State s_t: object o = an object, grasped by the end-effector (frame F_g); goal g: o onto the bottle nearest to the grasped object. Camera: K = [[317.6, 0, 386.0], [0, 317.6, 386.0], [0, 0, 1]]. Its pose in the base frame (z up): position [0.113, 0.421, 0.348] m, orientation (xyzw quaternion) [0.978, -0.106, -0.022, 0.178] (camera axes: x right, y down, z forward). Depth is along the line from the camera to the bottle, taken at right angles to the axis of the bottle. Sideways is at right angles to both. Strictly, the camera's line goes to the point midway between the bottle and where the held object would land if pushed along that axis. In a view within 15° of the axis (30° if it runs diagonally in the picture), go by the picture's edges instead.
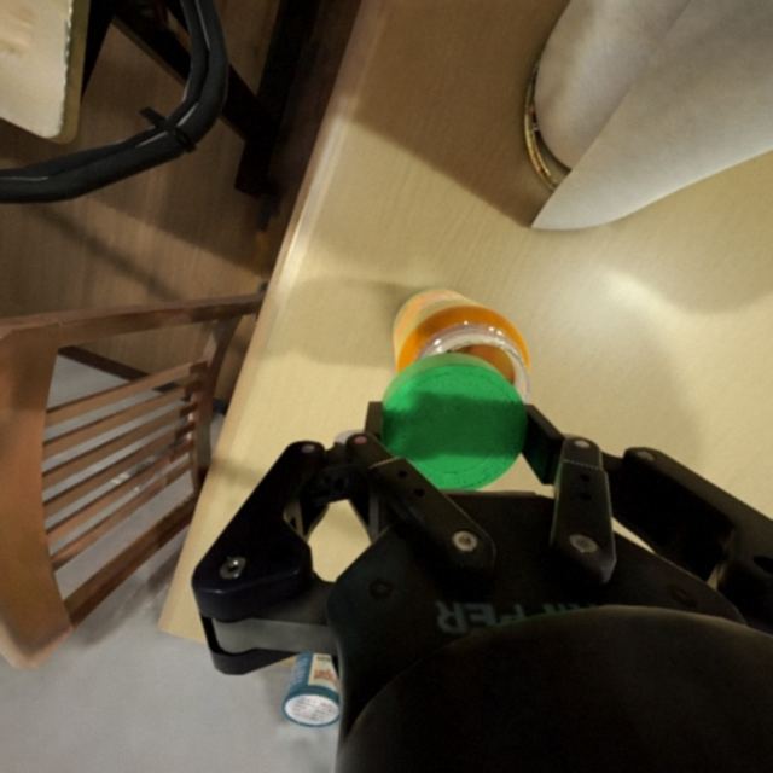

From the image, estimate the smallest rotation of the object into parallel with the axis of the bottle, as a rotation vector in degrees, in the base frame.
[-1, 0, 0]
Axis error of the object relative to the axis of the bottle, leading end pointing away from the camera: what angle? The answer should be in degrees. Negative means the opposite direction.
-1
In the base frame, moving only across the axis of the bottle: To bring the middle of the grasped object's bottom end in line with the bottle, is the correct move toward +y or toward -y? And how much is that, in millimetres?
+y, 1.7 mm
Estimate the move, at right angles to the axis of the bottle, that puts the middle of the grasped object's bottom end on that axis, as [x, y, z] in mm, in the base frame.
[20.2, 1.7, 0.0]
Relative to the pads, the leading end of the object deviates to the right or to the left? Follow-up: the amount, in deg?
Left, 1 deg
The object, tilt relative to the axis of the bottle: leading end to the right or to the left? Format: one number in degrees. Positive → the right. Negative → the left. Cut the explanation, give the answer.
0
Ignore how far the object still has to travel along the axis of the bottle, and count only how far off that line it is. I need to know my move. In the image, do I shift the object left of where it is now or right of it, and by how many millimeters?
Right of it, 19.8 mm
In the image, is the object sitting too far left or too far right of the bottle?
Left
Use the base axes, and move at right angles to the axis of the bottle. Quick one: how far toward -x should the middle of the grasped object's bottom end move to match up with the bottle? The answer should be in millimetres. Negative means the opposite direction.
-20.2
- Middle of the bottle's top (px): (475, 394)
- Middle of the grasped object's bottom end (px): (446, 417)
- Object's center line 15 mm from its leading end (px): (451, 432)
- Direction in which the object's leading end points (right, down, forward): [0.00, -0.37, 0.93]
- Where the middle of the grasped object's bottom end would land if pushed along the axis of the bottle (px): (440, 403)
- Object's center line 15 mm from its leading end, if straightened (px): (451, 431)
